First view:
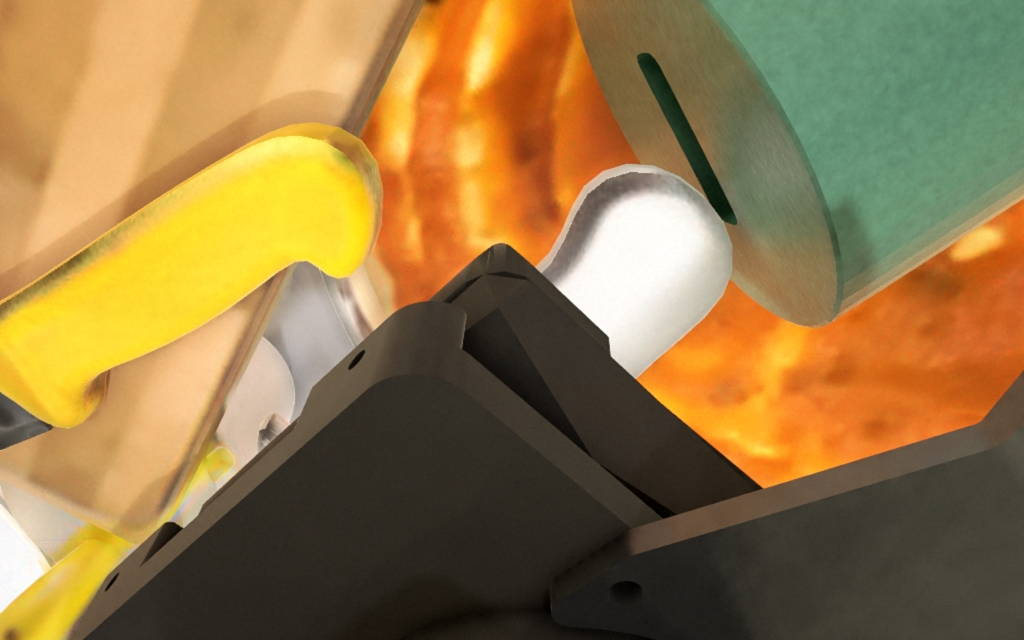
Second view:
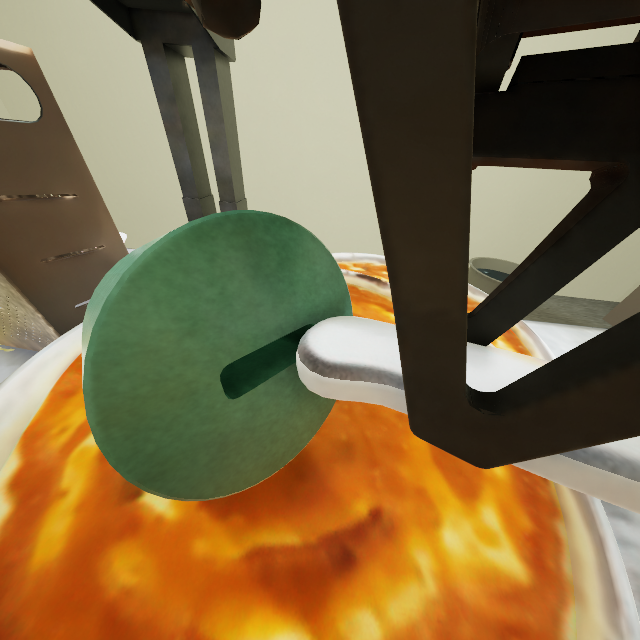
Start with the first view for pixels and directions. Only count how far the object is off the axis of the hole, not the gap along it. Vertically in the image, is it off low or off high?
Low
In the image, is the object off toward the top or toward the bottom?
Bottom
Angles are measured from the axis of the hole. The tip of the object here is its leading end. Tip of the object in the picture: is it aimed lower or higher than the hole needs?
higher
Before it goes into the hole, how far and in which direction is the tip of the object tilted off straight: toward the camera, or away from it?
15° toward the camera
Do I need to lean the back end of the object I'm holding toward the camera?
Yes.
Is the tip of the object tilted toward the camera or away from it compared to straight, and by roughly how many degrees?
Toward the camera, 15°
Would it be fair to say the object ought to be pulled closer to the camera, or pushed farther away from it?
pulled
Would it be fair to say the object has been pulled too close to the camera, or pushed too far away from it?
pushed
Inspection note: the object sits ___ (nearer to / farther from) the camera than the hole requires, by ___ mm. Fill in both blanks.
Farther from, 1.7 mm
